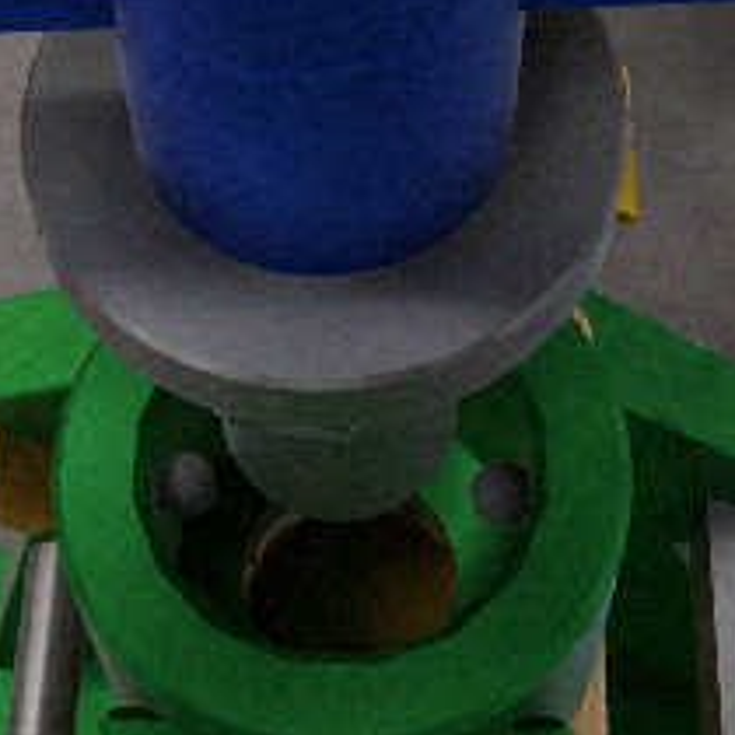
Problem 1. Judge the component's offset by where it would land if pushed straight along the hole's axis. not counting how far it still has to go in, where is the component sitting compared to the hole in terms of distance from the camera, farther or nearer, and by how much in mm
farther, 2 mm
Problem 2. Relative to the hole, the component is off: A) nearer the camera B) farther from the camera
B
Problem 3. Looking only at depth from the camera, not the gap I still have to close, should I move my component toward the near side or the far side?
Toward the near side.
